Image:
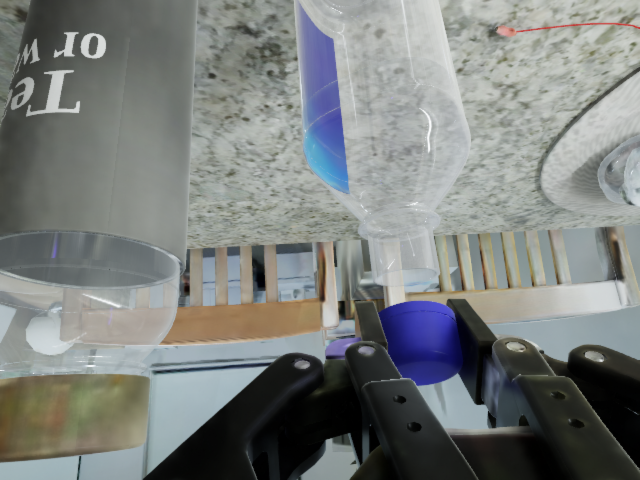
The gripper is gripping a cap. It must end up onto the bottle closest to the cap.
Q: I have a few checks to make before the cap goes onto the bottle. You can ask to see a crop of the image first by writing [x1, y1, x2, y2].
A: [340, 240, 530, 430]
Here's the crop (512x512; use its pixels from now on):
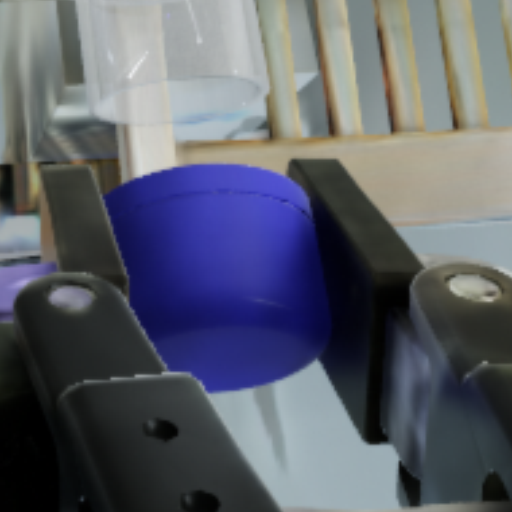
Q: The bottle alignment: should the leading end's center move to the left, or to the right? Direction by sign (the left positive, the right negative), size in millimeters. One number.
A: 0.0
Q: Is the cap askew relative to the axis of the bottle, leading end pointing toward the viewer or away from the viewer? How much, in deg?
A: 17 deg away
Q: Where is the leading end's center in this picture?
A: [195, 217]
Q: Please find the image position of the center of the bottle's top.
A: [178, 100]
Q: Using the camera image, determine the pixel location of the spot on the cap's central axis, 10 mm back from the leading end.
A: [206, 286]
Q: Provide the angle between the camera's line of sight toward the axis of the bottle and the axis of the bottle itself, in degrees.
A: 75
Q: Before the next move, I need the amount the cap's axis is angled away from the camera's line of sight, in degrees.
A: 63
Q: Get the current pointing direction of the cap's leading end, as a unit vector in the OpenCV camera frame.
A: [-0.01, -0.79, 0.62]
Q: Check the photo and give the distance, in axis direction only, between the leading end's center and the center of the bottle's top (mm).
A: 16.4
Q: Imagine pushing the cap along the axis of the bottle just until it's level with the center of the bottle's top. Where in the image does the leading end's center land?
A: [178, 101]
